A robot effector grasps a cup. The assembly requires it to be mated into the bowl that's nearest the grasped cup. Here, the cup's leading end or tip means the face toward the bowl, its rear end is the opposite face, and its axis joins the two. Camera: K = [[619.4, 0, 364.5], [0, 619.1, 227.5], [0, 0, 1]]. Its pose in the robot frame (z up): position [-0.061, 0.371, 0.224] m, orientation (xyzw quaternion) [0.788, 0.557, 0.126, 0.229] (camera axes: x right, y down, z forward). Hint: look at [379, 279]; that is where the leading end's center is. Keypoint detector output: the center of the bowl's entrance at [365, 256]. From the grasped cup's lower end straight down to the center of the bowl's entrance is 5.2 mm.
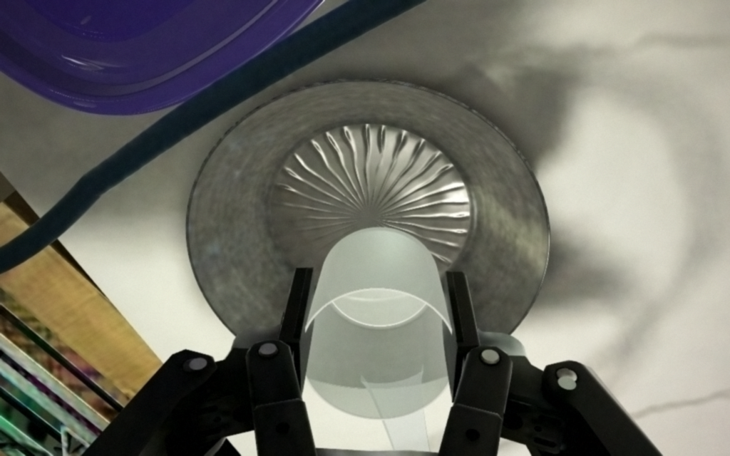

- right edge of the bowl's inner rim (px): [543, 271]
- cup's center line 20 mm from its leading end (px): [379, 307]
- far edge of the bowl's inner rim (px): [355, 386]
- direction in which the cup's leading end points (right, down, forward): [0.03, -0.40, 0.92]
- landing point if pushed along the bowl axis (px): [380, 271]

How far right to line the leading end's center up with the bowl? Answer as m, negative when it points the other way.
-0.0060

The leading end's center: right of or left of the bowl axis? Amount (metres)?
0.0060 m right

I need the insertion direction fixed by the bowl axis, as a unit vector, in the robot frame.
[0.00, 0.00, -1.00]

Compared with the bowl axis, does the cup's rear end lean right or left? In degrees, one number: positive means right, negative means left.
1

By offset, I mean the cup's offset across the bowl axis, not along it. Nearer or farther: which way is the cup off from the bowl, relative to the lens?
Farther

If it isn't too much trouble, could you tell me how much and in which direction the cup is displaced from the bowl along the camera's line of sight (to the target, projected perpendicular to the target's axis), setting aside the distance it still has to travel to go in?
6.0 mm away from the camera

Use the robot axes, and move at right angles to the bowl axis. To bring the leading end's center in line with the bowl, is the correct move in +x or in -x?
-x

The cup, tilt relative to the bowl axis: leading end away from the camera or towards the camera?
away

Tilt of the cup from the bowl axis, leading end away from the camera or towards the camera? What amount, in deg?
7° away

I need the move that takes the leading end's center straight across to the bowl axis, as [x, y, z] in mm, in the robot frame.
[-7.9, -3.0, 0.0]
